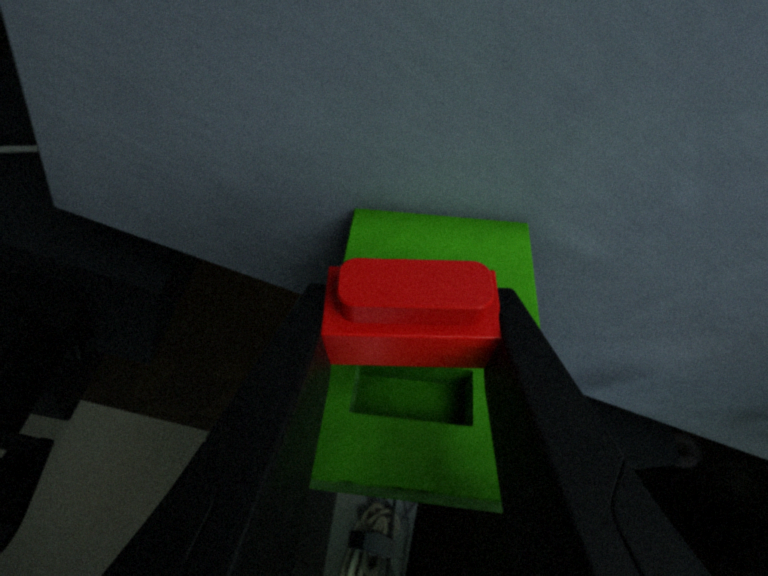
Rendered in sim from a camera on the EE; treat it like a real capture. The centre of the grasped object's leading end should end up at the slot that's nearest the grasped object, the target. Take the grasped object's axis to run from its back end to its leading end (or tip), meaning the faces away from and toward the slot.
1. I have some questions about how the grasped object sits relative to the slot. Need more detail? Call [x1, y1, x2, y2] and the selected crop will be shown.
[240, 240, 540, 540]
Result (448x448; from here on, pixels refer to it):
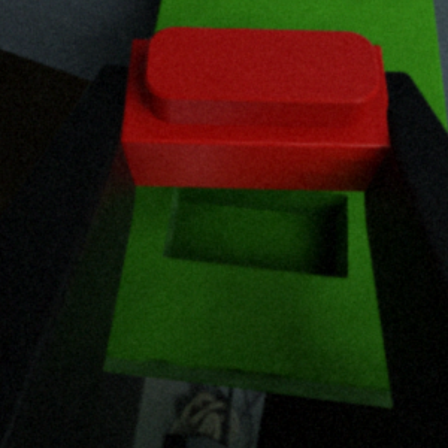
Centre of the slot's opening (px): [257, 225]
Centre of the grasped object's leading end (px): [248, 141]
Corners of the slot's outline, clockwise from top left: [175, 176], [347, 194], [348, 278], [162, 257]
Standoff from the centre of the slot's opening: 0.0336 m
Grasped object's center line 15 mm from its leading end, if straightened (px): [255, 86]
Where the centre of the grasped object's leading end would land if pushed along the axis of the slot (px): [239, 221]
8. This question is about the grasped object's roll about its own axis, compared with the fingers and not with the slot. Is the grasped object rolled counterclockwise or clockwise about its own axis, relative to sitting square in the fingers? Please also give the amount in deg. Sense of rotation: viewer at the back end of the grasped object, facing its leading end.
1 deg counterclockwise
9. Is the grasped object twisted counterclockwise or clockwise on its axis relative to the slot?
Counterclockwise
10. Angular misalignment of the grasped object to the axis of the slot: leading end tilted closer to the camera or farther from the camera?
Farther
